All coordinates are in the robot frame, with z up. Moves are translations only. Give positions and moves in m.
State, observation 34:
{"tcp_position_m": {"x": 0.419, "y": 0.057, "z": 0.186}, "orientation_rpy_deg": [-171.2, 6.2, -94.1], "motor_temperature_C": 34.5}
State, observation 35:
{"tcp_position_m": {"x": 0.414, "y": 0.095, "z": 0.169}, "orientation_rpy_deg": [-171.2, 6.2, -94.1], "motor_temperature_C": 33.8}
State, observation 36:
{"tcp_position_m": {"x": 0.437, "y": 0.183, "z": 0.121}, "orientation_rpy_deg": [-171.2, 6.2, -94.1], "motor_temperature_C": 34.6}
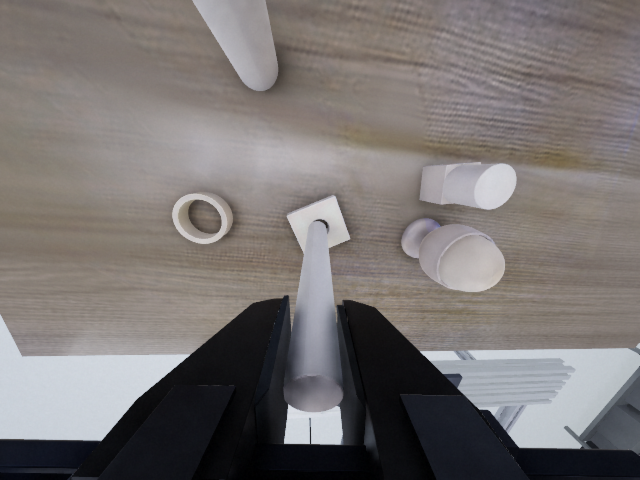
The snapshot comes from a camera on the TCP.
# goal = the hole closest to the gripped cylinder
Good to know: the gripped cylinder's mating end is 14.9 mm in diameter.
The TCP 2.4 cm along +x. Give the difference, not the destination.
{"x": 0.024, "y": 0.000, "z": 0.000}

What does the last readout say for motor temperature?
34.6 C

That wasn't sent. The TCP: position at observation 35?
{"x": 0.414, "y": 0.095, "z": 0.169}
